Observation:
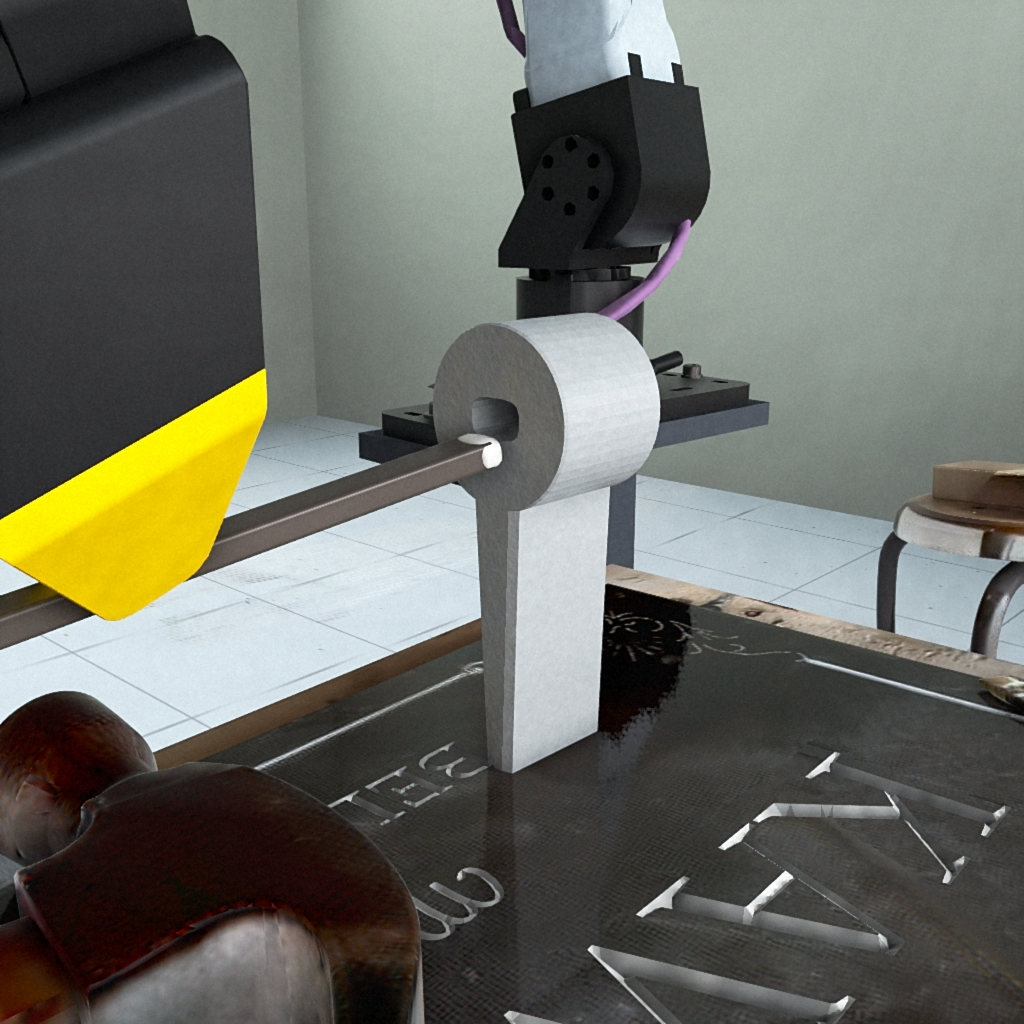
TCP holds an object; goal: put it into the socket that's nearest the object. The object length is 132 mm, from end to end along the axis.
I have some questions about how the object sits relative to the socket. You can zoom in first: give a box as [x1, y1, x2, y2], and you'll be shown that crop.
[360, 280, 610, 530]
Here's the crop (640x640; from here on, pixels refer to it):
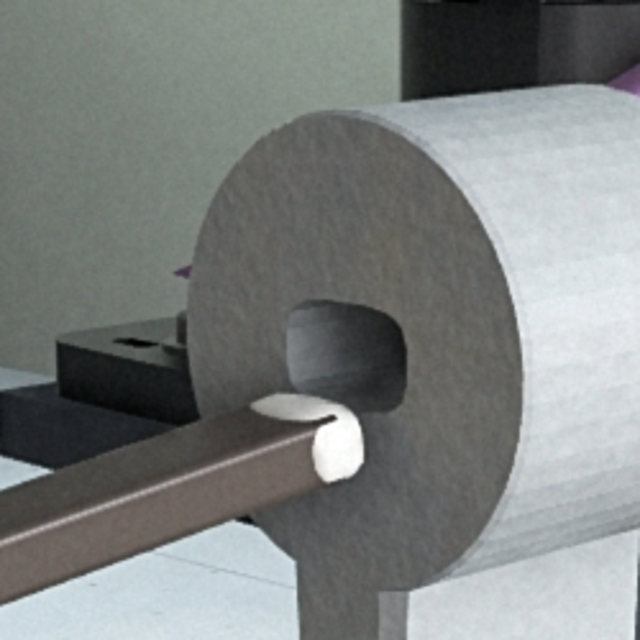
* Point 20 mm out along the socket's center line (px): [115, 399]
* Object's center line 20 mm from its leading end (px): [76, 520]

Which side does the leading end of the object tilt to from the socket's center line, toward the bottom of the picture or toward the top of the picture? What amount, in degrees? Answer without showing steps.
Up, 7 degrees

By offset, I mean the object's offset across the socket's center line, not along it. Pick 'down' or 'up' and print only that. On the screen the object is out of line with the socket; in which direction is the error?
down

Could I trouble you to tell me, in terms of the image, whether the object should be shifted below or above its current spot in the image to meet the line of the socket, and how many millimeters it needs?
Above, 4.5 mm
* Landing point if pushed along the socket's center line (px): [360, 422]

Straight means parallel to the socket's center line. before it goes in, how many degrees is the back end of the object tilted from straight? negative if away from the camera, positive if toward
-9°

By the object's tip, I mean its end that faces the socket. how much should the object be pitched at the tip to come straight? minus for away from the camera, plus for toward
-9°
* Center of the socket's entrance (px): [345, 356]
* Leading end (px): [328, 429]
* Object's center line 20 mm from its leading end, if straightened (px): [95, 479]
